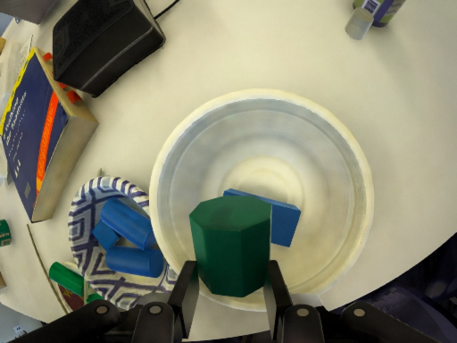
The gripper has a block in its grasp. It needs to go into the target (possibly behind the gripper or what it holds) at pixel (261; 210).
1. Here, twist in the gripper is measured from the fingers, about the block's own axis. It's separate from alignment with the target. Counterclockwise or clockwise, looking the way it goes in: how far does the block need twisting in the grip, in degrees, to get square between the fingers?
clockwise, 3 degrees
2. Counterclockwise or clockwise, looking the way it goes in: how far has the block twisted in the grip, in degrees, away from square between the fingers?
counterclockwise, 3 degrees
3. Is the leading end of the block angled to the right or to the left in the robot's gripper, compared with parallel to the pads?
Right
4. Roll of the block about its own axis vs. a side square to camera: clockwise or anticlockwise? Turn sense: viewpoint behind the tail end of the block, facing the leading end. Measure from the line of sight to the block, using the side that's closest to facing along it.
Anticlockwise
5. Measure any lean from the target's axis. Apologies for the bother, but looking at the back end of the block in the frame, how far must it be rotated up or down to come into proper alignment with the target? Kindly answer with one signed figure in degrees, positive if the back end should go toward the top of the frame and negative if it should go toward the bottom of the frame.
+14°
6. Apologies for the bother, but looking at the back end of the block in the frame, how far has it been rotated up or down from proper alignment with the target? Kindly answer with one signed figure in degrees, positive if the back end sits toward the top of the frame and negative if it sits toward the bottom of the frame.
-14°
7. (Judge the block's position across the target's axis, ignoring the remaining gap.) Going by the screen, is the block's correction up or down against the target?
The correction is up on the screen.
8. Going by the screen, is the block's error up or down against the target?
The error is down on the screen.
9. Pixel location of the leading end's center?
(240, 226)
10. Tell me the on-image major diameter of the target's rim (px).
208
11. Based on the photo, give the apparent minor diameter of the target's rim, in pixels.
204
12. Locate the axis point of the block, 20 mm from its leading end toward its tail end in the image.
(233, 244)
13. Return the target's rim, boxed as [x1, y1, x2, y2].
[158, 99, 365, 303]
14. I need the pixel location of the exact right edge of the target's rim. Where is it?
(366, 208)
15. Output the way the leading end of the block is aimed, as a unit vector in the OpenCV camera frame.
[0.23, -0.25, 0.94]
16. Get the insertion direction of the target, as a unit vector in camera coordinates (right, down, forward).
[0.17, -0.01, 0.98]
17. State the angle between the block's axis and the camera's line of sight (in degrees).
31
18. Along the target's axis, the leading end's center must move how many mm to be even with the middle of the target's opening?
Hard to tell from nearly end-on: about 0 to 14 mm. A side view would settle it.
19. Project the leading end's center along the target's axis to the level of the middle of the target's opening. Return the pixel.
(241, 223)
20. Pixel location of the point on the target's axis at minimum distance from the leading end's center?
(261, 212)
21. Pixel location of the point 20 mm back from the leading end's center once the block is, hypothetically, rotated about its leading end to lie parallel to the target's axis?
(235, 236)
